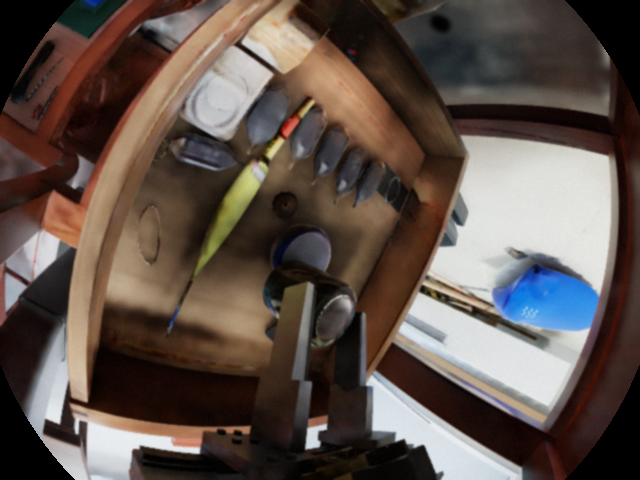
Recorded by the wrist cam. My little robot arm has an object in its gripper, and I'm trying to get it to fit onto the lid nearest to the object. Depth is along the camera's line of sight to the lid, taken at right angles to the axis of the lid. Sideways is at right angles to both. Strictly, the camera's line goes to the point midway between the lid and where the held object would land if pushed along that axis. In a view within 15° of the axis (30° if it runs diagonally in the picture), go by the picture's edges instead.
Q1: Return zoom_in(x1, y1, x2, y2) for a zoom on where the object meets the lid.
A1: zoom_in(170, 180, 380, 390)
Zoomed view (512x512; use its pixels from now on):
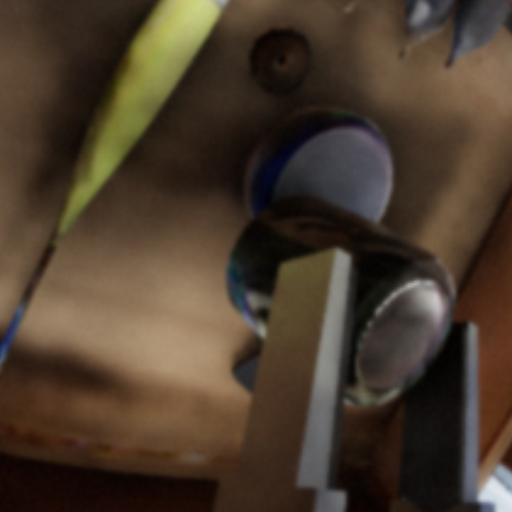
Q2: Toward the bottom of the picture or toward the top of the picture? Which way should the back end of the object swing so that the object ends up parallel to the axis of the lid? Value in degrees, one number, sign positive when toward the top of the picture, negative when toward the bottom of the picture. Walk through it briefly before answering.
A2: Leading end at (283, 258)
50 mm back along its center line: (404, 328)
If it were straight, that would be at (392, 353)
The difference has a component of 27.8 px toward the top of the picture
At about 4.7 px/mm, that's 27.8 / 4.7 = 5.9 mm
Its back end leans asin(5.9 / 50) = 7° that way, so its leading end points toward the bottom of the picture
Answer: -7
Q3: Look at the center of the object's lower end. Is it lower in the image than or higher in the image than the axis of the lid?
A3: lower
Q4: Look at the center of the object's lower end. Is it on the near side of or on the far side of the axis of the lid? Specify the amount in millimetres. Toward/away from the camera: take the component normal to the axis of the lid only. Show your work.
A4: Leading end at (283, 258), lid at (333, 191)
Gap along the axis ≈ 4.4 mm
Pushed straight on, it lands at (276, 251)
Its miss has a component of 10.0 px to the near side
Scale that way ≈ 2.82 px/mm
Offset = 10.0 / 2.82 = 3.5 mm
Answer: 3.5 mm to the near side
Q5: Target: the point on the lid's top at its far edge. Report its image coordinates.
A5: (377, 228)
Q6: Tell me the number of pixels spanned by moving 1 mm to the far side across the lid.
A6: 2.8
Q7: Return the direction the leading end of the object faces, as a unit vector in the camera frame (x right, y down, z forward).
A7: [-0.62, -0.15, 0.77]
